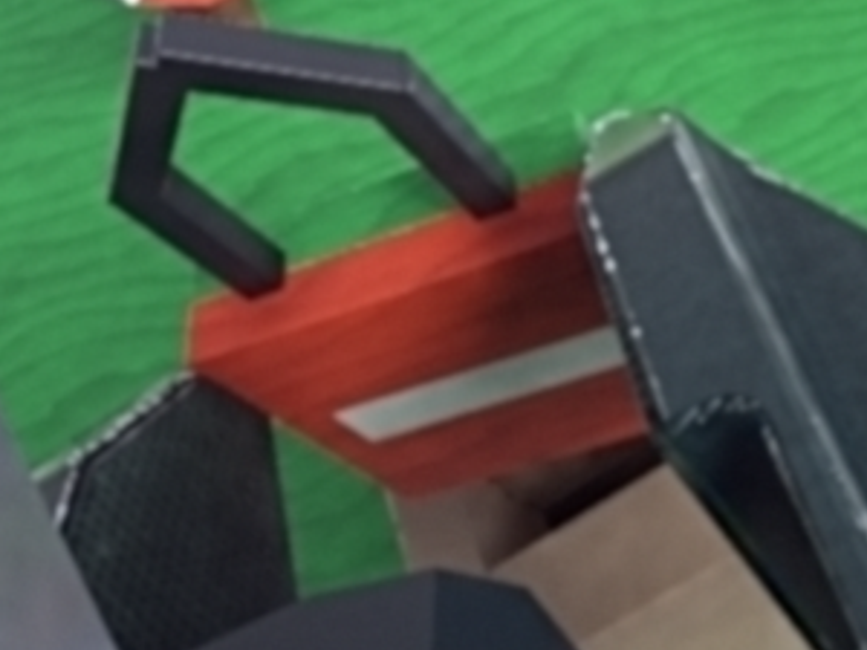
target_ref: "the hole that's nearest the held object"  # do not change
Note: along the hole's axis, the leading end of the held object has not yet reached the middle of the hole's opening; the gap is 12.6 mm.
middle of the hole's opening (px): (609, 431)
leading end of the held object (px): (564, 400)
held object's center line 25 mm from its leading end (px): (451, 301)
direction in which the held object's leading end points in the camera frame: [0.40, 0.55, 0.73]
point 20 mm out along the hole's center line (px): (523, 378)
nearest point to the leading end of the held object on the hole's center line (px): (557, 399)
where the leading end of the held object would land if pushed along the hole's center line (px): (615, 432)
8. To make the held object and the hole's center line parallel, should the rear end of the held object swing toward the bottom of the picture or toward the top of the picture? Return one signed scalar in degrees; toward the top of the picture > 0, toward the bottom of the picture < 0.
-5.1
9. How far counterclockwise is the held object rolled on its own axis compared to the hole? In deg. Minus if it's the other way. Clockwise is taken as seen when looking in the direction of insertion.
-13.7
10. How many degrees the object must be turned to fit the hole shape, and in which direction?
13.7° counterclockwise
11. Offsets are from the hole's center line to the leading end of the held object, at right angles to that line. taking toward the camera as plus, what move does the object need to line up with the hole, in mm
-0.8 mm
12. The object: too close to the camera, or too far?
Too close
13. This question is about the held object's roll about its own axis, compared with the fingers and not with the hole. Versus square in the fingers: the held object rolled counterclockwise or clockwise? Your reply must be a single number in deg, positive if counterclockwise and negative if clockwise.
-12.5
